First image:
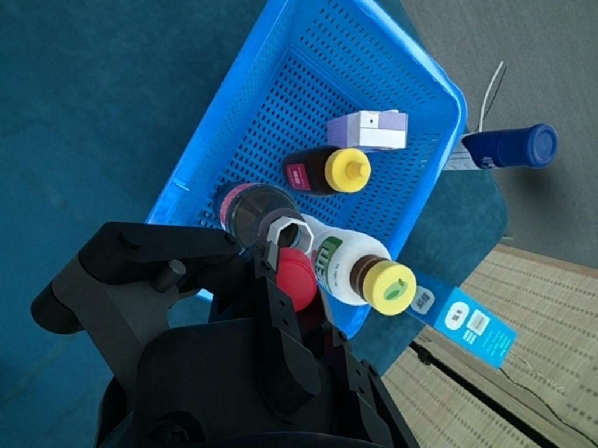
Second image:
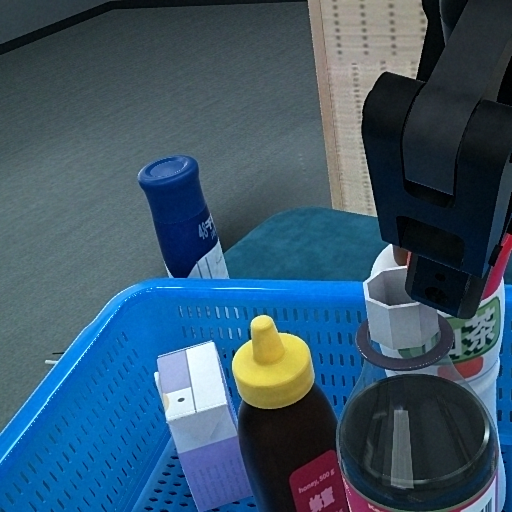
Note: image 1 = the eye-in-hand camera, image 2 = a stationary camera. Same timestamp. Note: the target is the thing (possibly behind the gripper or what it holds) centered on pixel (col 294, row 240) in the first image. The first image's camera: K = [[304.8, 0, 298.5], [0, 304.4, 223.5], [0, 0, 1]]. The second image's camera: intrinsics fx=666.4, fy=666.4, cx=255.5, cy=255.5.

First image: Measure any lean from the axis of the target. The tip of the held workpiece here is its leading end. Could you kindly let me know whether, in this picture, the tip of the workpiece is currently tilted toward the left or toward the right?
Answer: The tip is tilted toward the right.

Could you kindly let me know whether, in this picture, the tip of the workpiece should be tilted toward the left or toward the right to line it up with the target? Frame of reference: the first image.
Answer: The tip should be tilted toward the left.

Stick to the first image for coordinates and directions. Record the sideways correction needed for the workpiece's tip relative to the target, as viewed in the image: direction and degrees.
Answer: Left, 17°

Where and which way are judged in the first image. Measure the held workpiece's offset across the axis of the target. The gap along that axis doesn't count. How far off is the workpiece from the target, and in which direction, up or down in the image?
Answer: 17.0 mm down

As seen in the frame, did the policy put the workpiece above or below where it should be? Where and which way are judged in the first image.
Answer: Below

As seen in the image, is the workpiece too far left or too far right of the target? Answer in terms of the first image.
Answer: Too far left

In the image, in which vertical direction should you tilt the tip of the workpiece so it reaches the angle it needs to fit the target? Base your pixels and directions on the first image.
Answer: Down

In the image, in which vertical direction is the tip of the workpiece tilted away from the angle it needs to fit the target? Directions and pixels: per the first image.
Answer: Up

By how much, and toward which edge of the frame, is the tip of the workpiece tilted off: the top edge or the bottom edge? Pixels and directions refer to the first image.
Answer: 4° toward the top edge
